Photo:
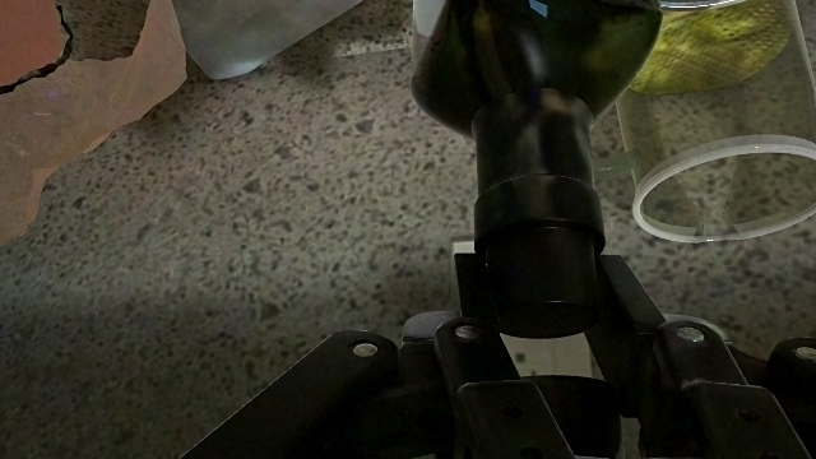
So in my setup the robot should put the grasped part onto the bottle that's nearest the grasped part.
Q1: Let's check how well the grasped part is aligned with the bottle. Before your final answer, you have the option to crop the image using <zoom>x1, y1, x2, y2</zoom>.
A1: <zoom>410, 229, 640, 459</zoom>
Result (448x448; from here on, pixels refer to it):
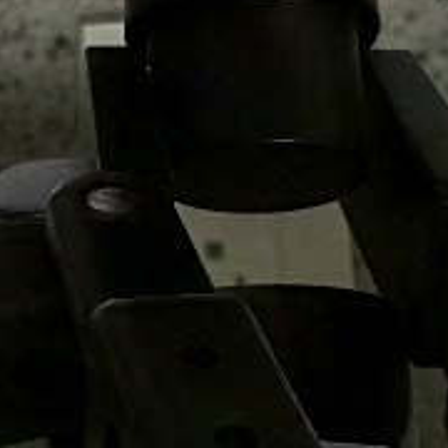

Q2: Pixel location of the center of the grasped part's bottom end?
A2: (264, 313)

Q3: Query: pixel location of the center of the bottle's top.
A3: (259, 181)

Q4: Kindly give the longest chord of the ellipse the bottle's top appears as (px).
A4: 221

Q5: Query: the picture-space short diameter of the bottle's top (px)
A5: 73

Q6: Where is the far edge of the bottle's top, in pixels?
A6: (261, 215)

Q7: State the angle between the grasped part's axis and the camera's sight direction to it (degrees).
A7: 78

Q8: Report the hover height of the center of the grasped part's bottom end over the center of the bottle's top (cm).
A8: 1.37

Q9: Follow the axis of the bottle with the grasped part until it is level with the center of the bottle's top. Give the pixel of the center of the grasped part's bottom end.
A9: (257, 197)

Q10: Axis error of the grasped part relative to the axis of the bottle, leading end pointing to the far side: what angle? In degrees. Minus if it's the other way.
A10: -2

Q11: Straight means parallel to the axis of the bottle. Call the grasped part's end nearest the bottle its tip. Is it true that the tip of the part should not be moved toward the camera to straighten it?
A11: Yes

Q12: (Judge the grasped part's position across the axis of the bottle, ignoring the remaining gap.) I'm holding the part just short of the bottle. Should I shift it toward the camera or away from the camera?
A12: I should shift it toward the camera.

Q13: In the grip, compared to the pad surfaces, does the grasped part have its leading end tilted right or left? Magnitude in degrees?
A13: Unclear from this view: somewhere between 20° left and 8° right. I'd look again from closer, or from another side.
